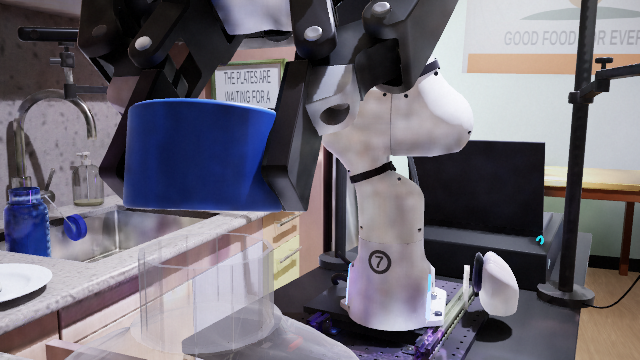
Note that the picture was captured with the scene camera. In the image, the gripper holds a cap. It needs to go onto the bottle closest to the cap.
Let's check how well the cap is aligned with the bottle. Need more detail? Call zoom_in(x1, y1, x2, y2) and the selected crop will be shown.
zoom_in(80, 30, 350, 300)
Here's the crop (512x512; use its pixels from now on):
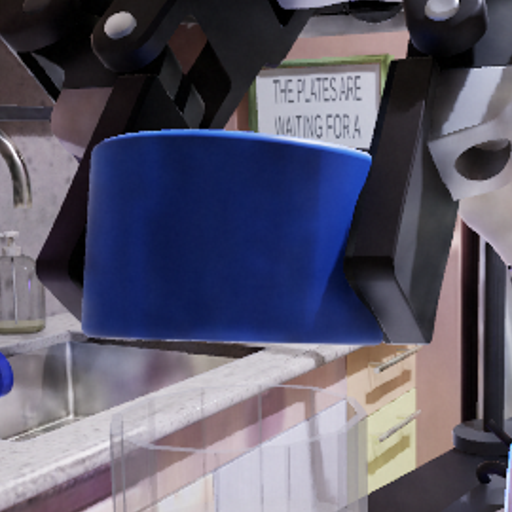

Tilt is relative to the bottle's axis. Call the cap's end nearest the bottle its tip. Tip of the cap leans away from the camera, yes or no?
No

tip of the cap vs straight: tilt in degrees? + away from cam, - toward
-11°

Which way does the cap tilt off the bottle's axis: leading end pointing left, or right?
left

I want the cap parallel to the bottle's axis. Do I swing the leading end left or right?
right
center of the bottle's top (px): [240, 414]
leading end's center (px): [237, 341]
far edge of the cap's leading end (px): [235, 340]
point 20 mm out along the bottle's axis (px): [237, 277]
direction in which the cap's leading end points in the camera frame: [-0.03, 1.00, -0.06]
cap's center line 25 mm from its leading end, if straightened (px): [233, 165]
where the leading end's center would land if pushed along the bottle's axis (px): [239, 414]
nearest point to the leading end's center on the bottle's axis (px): [238, 341]
